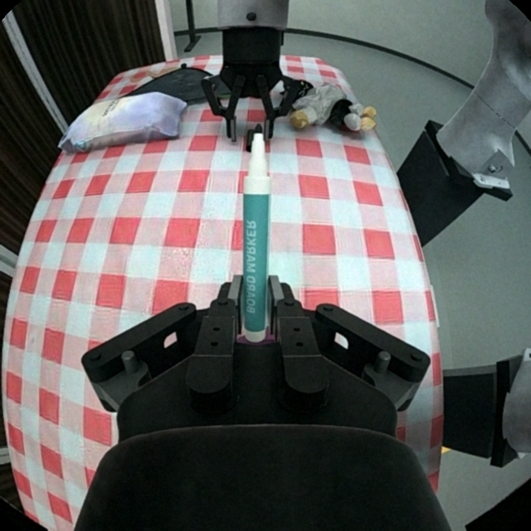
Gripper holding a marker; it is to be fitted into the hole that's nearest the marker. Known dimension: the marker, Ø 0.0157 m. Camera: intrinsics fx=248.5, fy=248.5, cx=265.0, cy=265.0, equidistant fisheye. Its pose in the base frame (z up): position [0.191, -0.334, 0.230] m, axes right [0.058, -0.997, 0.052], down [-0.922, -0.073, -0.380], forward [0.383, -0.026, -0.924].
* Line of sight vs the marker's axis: 53 degrees
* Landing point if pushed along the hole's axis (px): [255, 343]
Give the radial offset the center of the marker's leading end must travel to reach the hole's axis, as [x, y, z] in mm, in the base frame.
[-0.6, -9.9, 2.2]
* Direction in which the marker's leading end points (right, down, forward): [-0.03, 0.94, 0.35]
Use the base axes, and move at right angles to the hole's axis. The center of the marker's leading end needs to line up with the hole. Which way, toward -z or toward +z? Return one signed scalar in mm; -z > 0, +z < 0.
-2.2
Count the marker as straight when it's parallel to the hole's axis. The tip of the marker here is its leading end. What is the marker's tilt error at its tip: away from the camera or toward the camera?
The tip is off by 13° away from the camera.
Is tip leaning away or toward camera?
away
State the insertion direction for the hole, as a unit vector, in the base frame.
[-0.87, -0.06, -0.49]
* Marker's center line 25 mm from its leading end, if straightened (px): [255, 302]
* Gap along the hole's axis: 4.9 mm
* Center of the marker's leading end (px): [255, 336]
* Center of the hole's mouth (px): [269, 344]
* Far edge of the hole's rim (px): [269, 339]
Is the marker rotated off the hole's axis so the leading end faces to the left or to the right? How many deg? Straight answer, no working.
0 degrees
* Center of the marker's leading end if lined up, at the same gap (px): [269, 338]
